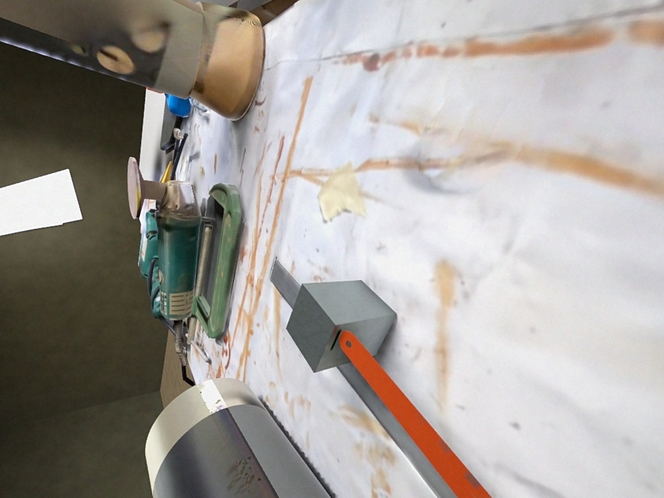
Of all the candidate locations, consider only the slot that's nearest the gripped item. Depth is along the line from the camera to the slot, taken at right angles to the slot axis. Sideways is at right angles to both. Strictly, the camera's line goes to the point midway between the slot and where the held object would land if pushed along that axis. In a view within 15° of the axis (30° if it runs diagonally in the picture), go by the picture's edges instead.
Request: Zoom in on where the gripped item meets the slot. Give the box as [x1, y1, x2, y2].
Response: [310, 270, 440, 400]
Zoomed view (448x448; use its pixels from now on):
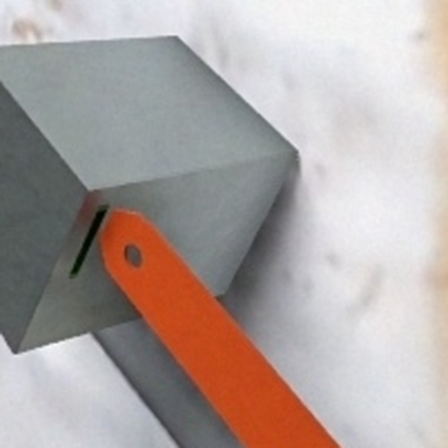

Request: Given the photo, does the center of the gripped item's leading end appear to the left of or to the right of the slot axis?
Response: right

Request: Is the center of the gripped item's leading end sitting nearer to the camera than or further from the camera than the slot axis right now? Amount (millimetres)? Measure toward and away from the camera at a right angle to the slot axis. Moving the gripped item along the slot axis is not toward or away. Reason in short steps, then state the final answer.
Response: Leading end at (108, 223), slot at (88, 242)
Gap along the axis ≈ 1.6 mm
Pushed straight in, it lands at (102, 216)
Its miss has a component of 10.7 px nearer to the camera
Scale that way ≈ 3.2 px/mm
Offset = 10.7 / 3.2 = 3.3 mm
Answer: nearer, 3.3 mm

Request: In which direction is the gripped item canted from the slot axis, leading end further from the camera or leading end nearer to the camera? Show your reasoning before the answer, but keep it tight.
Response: If it were straight, the gripped item would be seen about 60° from end-on
It's seen about 65° from end-on
Its tail end leans 65 - 60 = 5° further from the camera, so its leading end points nearer to the camera
Answer: nearer
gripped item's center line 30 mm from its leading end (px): (233, 377)
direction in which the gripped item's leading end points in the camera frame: [-0.57, -0.55, 0.61]
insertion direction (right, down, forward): [-0.54, -0.50, 0.68]
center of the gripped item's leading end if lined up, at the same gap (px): (93, 249)
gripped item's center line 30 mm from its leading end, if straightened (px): (228, 373)
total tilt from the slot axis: 5°
